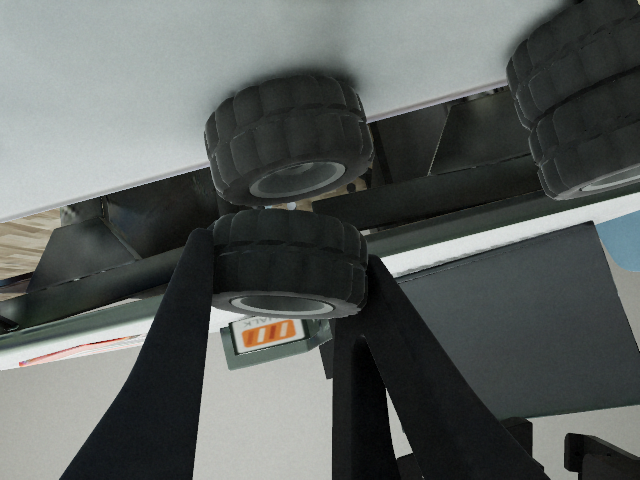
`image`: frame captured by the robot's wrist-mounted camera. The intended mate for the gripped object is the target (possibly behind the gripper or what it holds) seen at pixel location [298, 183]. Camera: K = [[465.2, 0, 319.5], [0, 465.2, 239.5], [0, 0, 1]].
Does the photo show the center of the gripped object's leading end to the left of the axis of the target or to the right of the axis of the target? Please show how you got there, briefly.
Leading end at (287, 234), target at (298, 183)
Gap along the axis ≈ 8.5 mm
Pushed straight on, it lands at (277, 192)
Its miss has a component of 22.6 px to the left
Scale that way ≈ 5.3 px/mm
Offset = 22.6 / 5.3 = 4.3 mm
Final answer: Left
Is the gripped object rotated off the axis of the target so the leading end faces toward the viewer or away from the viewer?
Away
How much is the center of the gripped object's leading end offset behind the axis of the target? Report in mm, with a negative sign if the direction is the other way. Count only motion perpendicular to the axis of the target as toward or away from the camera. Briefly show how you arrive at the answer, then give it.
Leading end at (287, 234), target at (298, 183)
Gap along the axis ≈ 8.5 mm
Pushed straight on, it lands at (277, 192)
Its miss has a component of 4.1 px away from the viewer
Scale that way ≈ 1.49 px/mm
Offset = 4.1 / 1.49 = 2.8 mm
Final answer: +2.8
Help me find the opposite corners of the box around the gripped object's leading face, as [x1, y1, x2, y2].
[207, 204, 366, 256]
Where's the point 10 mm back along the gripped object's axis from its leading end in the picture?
(283, 286)
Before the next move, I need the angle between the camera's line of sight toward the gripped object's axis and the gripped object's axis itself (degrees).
72°
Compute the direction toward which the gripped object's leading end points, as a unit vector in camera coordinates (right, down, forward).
[0.05, -0.95, 0.31]
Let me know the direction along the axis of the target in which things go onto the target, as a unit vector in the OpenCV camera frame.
[-0.24, -0.96, 0.16]
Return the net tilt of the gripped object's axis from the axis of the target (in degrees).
19°
